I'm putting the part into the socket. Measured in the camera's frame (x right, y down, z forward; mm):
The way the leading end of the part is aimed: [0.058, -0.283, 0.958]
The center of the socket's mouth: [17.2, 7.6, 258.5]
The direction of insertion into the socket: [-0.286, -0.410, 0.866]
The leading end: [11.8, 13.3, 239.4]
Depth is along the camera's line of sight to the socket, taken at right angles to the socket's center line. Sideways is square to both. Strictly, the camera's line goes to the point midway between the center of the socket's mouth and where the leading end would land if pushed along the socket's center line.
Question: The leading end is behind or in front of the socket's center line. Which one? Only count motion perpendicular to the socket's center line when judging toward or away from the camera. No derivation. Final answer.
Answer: in front

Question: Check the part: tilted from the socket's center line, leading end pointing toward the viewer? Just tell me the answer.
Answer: no

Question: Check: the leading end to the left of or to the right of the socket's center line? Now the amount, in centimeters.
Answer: left, 0.7 cm

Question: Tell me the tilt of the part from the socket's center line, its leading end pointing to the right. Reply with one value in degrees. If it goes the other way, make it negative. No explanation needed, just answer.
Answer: 11
